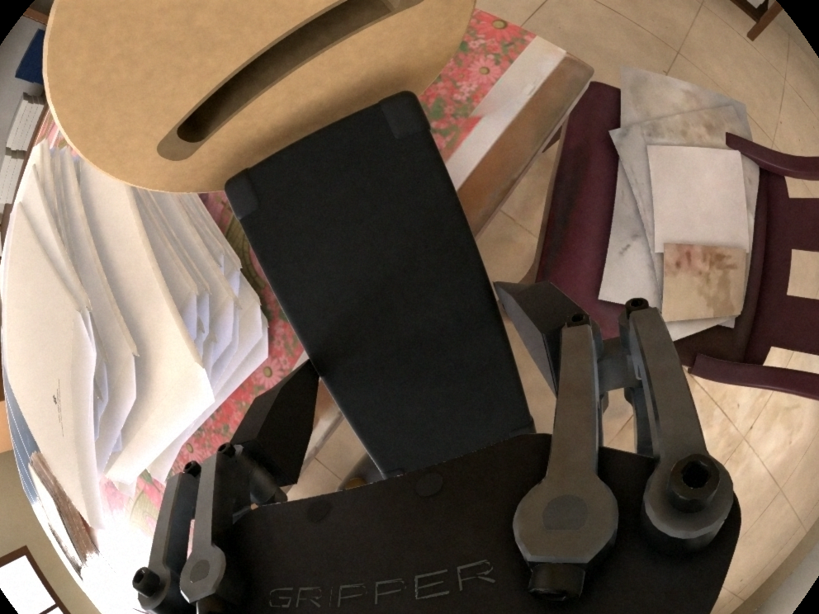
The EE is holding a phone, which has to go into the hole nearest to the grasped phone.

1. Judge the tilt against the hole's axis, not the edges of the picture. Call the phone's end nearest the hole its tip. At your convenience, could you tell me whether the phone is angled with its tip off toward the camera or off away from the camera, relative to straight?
Toward
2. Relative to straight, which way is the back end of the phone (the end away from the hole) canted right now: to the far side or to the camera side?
Far side
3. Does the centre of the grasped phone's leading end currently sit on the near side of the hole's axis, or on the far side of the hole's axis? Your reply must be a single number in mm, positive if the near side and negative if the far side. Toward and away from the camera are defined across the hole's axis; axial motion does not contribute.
-31.2
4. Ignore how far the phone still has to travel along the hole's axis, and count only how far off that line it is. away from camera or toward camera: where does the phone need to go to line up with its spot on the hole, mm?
toward camera, 31.2 mm
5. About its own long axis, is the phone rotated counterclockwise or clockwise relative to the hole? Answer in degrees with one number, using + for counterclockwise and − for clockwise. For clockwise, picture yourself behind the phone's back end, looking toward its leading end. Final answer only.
-5
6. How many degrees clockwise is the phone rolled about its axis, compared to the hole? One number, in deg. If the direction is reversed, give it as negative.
5
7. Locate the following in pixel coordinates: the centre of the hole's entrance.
(278,60)
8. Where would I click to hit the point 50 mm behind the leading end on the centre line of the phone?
(364,251)
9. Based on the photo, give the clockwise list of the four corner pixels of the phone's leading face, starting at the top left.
(220,181), (409,85), (408,92), (230,182)
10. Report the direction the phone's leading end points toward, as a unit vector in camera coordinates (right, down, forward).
[-0.39, -0.87, -0.31]
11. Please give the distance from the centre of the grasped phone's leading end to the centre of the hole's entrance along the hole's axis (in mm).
9.4 mm
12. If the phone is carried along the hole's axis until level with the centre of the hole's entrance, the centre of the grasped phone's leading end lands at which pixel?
(302,115)
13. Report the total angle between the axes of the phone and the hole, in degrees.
21°
